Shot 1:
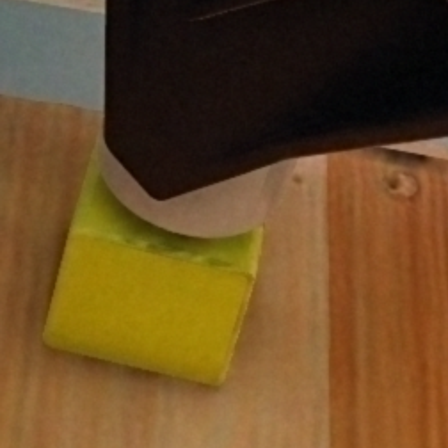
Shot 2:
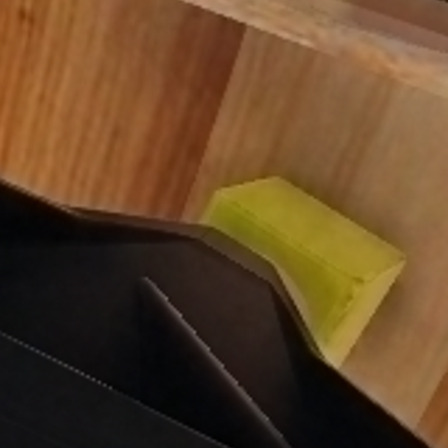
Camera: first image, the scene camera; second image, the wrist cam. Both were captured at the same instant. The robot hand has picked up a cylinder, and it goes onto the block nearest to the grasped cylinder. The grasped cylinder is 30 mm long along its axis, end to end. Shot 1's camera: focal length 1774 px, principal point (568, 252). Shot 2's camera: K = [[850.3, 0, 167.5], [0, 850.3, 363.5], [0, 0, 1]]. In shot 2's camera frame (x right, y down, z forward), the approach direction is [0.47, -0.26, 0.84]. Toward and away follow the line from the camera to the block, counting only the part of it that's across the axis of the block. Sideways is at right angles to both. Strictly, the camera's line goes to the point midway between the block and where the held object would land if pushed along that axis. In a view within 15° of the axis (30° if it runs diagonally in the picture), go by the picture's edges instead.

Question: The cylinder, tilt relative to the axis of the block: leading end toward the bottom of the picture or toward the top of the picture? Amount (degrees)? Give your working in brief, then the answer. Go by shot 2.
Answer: Leading end at (227, 332)
10 mm back along its center line: (201, 348)
If it were straight, that would be at (199, 348)
The difference has a component of 1.0 px toward the bottom of the picture
At about 6.72 px/mm, that's 1.0 / 6.72 = 0.1 mm
Its tail end leans asin(0.1 / 10) = 1° that way, so its leading end points toward the top of the picture
Answer: 1 degree up
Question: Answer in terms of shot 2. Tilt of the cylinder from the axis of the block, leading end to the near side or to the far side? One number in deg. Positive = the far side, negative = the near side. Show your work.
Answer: If it were straight, the cylinder would be seen about 28° from end-on
It's seen about 27° from end-on
Its tail end leans 28 - 27 = 1° to the near side, so its leading end points to the far side
Answer: 1
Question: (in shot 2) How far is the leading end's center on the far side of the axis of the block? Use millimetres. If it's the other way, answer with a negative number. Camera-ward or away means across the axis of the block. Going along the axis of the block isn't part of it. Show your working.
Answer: Shot 2: leading end at (227, 332), block at (243, 310)
Shot 1: leading end at (191, 170), block at (180, 184)
Let g be the gap along the axis, d the offset away from shot 2's camera, and s the offset downward in shot 2
s ≈ 1.9 mm
In shot 2 it looks 3.9 mm out along the axis: 0.45 g + 0.89 d - 0.01 s = 3.9
In shot 1 it looks 2.6 mm out along the axis: 0.71 g - 0.63 d - 0.33 s = 2.6
Solving: g = 5.8 mm, d = 1.5 mm
Answer: 1.5
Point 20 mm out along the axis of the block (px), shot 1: (207, 93)
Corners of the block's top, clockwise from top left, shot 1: (106, 100), (278, 143), (258, 273), (73, 229)
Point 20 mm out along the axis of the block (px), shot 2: (188, 340)
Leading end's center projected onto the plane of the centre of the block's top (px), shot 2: (242, 324)
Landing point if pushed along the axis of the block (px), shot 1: (184, 195)
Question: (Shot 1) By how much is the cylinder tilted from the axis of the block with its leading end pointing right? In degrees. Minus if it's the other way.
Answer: -1
